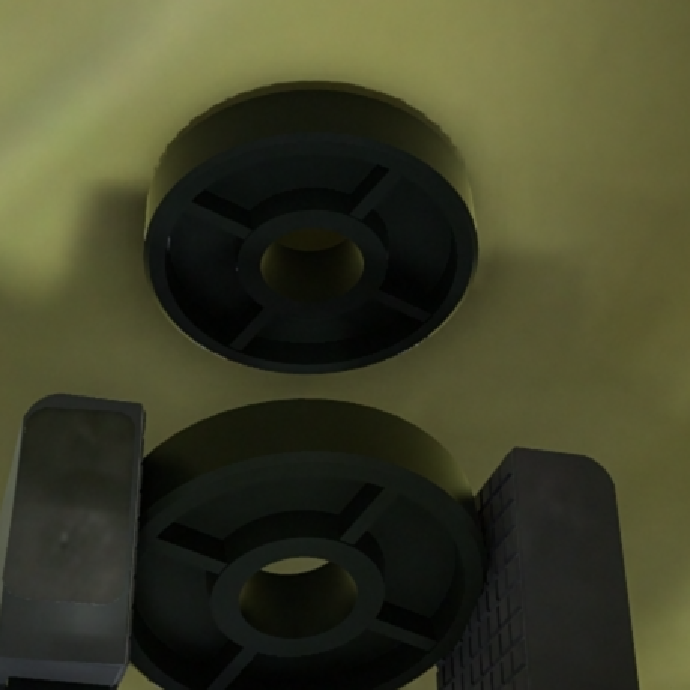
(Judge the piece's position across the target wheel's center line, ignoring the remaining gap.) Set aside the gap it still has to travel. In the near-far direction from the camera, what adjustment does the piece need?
Move it nearer the camera.
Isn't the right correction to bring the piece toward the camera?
Yes
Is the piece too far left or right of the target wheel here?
left
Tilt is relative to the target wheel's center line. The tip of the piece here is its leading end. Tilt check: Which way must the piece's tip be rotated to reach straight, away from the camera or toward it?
The tip must be rotated 8° toward the camera.
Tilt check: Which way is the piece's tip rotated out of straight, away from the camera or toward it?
The tip is rotated 8° away from the camera.
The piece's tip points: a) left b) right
a
